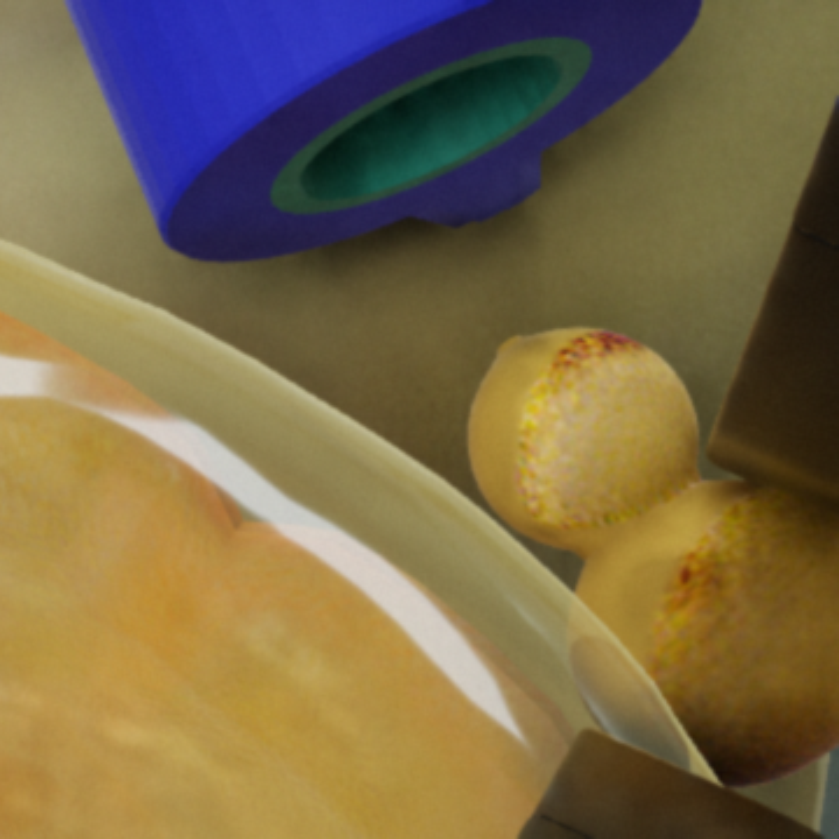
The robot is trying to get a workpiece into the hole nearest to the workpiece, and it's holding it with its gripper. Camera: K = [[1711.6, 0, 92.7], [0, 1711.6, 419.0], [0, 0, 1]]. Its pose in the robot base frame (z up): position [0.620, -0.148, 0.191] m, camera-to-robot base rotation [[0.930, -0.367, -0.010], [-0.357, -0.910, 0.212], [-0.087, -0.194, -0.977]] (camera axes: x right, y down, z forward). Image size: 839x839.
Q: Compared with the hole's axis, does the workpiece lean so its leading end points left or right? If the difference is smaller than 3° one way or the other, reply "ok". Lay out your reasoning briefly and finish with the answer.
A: Leading end at (508, 343)
30 mm back along its center line: (726, 631)
If it were straight, that would be at (655, 667)
The difference has a component of 80.0 px right
At about 12.56 px/mm, that's 80.0 / 12.56 = 6.4 mm
Its back end leans asin(6.4 / 30) = 12° that way, so its leading end points left
=> left
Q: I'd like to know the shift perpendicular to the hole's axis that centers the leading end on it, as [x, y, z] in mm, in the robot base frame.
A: [2.0, 0.0, -2.7]
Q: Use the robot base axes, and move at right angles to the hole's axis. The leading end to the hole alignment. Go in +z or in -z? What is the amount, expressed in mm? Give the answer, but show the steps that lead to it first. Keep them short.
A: Move right ≈ 1.3 mm, along [0.97, 0.00, 0.23]
Move away from the camera ≈ 3.0 mm, along [0.23, 0.00, -0.97]
z: 1.3 × 0.23 + 3.0 × -0.97 = -2.6 mm
=> 2.6 mm -z
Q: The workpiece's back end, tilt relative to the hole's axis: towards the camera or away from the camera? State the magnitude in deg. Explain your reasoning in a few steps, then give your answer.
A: If it were straight, the workpiece would be seen about 81° from end-on
It's seen about 78° from end-on
Its back end leans 81 - 78 = 3° towards the camera, so its leading end points away from the camera
=> 3° towards
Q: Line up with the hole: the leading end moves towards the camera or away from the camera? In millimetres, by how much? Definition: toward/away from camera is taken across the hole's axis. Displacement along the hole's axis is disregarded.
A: 3.0 mm away
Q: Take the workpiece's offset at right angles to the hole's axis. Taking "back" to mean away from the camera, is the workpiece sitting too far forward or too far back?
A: too far forward
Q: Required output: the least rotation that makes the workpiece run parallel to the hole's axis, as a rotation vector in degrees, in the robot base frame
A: [5, 0, -11]
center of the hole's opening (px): (429, 131)
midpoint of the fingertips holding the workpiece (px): (695, 600)
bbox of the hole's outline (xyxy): [299, 55, 562, 199]
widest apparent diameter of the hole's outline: 290 px
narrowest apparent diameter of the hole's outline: 81 px
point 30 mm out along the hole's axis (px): (565, 431)
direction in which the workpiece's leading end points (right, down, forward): [-0.52, -0.80, 0.30]
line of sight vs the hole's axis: 73°
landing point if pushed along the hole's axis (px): (411, 129)
